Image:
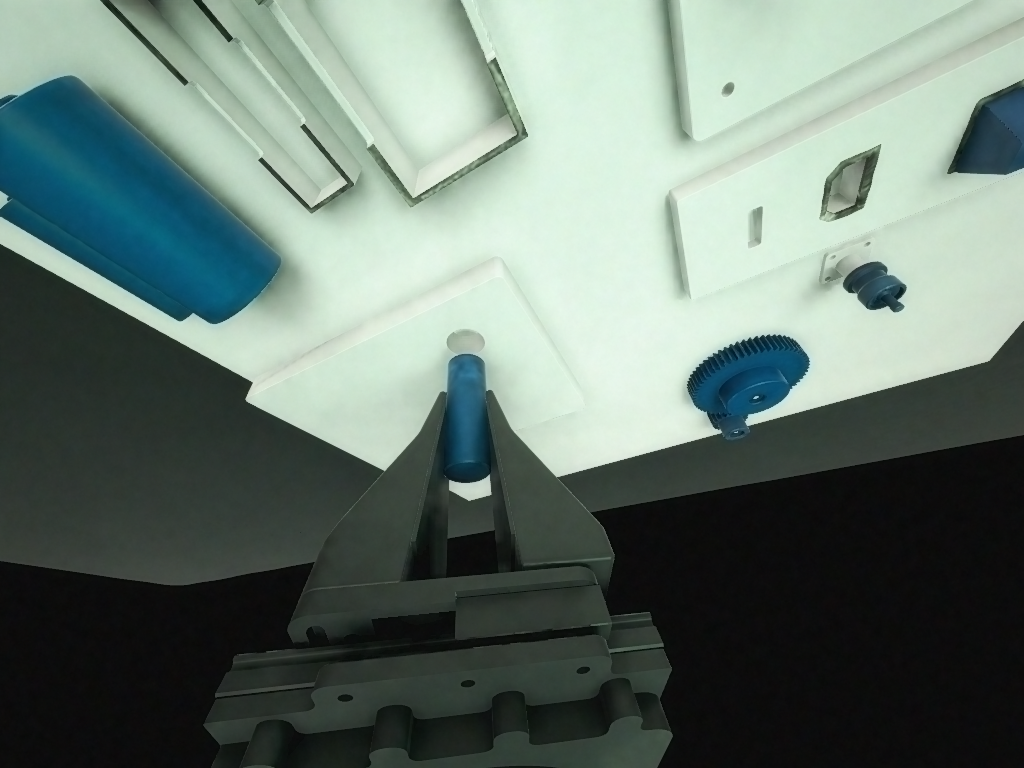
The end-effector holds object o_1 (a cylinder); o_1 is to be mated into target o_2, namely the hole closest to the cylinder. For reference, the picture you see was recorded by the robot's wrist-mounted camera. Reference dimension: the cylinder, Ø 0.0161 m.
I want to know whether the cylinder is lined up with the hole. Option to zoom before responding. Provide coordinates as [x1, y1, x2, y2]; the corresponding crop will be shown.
[370, 290, 610, 530]
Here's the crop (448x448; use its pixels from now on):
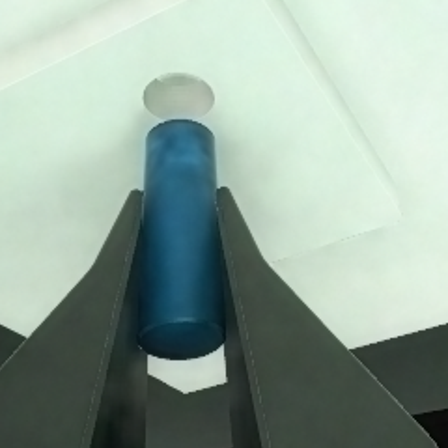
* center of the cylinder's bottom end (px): [180, 142]
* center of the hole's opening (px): [178, 99]
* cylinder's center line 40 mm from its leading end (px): [181, 295]
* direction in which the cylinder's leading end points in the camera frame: [-0.08, -0.76, 0.64]
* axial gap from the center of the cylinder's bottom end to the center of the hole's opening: 15.1 mm
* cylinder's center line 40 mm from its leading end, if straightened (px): [178, 299]
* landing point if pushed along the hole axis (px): [181, 95]
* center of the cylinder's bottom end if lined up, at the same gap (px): [178, 146]
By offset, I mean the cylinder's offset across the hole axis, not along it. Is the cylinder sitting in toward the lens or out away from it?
in
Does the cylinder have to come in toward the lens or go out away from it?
out
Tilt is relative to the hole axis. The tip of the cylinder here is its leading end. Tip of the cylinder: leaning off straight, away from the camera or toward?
Away
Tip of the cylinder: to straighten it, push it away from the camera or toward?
Toward
